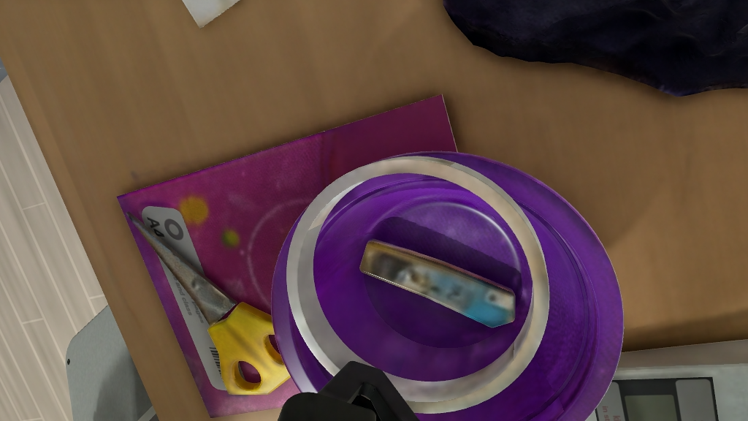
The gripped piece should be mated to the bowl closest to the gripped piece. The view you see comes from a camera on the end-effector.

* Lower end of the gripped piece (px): [414, 279]
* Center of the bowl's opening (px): [434, 329]
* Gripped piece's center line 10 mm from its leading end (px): [409, 288]
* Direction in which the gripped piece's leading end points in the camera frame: [0.30, -0.18, 0.94]
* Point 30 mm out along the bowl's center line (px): [429, 367]
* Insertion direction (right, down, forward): [0.19, -0.25, 0.95]
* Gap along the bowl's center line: 25 mm
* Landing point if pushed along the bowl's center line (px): [420, 257]
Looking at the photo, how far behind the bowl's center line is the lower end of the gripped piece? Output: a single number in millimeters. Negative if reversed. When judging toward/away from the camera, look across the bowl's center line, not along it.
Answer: -33
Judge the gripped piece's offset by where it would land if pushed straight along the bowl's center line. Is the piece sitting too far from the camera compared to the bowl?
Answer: No
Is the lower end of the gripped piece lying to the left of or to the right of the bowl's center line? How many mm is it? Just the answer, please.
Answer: 12 mm left
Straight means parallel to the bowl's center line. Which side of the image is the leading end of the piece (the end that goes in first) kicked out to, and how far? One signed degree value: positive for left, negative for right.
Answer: -7°
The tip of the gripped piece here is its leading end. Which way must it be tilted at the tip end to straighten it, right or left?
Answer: left
